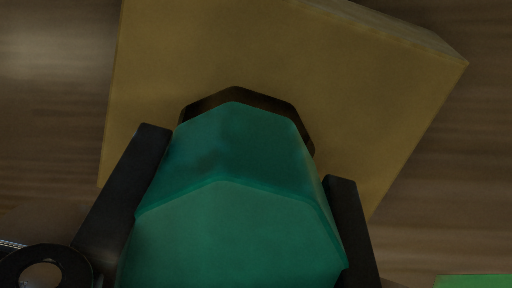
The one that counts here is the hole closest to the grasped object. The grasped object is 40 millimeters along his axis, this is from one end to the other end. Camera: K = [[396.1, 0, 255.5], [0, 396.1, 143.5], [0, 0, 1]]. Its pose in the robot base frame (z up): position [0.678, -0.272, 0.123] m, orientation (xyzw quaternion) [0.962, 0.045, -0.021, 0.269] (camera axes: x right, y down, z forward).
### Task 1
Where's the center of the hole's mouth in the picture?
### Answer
(241, 152)
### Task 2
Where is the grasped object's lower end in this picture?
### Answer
(238, 171)
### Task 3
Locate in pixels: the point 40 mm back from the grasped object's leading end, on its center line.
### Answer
(231, 279)
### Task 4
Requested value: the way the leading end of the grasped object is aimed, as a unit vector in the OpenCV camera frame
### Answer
[-0.01, -0.40, 0.92]
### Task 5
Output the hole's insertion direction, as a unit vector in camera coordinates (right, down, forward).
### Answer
[0.06, -0.52, 0.85]
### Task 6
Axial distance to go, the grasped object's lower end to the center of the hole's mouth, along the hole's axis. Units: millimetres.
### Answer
9.0 mm
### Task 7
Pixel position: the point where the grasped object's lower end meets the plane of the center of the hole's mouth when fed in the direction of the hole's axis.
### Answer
(241, 153)
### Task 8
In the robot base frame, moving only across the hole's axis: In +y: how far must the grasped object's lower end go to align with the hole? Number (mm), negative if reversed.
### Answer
+0.5
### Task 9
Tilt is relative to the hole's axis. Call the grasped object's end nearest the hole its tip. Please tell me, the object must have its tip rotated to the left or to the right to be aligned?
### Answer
To the right.
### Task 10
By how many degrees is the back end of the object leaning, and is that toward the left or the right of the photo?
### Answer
3°, toward the right.
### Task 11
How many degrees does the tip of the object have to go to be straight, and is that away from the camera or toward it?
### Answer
8°, toward the camera
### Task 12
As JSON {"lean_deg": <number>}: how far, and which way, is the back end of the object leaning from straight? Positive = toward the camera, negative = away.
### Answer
{"lean_deg": 8}
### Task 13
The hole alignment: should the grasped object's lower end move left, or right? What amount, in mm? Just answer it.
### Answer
left, 0.1 mm
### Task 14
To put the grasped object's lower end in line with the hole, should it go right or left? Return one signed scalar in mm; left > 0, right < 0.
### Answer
+0.1
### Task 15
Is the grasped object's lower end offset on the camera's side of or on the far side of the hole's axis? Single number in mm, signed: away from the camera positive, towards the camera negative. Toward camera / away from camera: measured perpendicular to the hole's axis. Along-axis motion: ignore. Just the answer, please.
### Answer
+0.5
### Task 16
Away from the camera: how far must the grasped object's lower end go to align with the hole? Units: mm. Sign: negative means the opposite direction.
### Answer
-0.5
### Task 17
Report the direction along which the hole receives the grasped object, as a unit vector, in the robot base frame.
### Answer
[0.00, 0.00, -1.00]
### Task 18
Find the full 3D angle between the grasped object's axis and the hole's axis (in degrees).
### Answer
9 degrees
